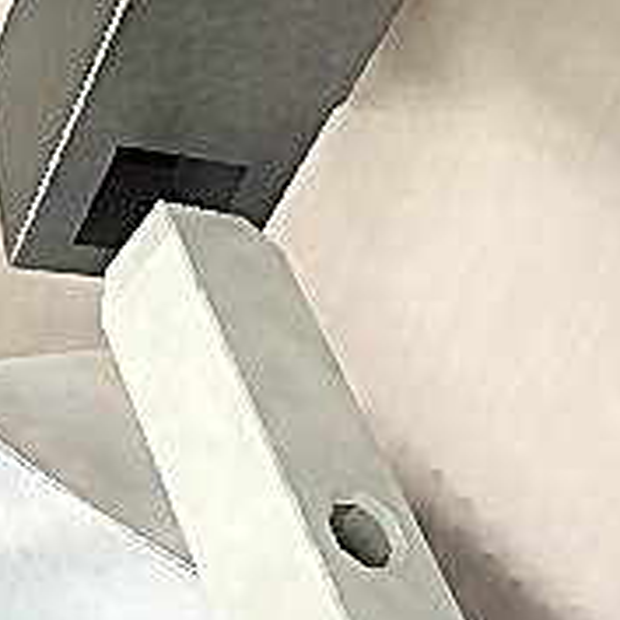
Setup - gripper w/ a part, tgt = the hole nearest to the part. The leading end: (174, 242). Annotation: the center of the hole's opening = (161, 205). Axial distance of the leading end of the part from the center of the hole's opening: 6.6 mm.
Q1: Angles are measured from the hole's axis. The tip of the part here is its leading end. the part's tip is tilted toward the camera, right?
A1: yes

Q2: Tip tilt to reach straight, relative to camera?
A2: 4° away from the camera.

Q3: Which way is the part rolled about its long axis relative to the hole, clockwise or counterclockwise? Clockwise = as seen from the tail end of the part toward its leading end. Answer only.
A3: clockwise

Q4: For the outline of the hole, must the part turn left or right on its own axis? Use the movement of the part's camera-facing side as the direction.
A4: left

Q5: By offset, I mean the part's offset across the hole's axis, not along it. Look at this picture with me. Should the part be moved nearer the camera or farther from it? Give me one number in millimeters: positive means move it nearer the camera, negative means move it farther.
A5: -1.9 mm

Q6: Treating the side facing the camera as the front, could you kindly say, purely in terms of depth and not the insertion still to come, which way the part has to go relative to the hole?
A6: Toward the back
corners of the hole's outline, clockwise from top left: (119, 144), (250, 167), (198, 259), (72, 244)
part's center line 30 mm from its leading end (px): (300, 529)
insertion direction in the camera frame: [-0.31, -0.75, 0.59]
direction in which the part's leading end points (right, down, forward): [-0.42, -0.76, 0.50]
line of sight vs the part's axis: 53°
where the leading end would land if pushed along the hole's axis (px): (160, 190)
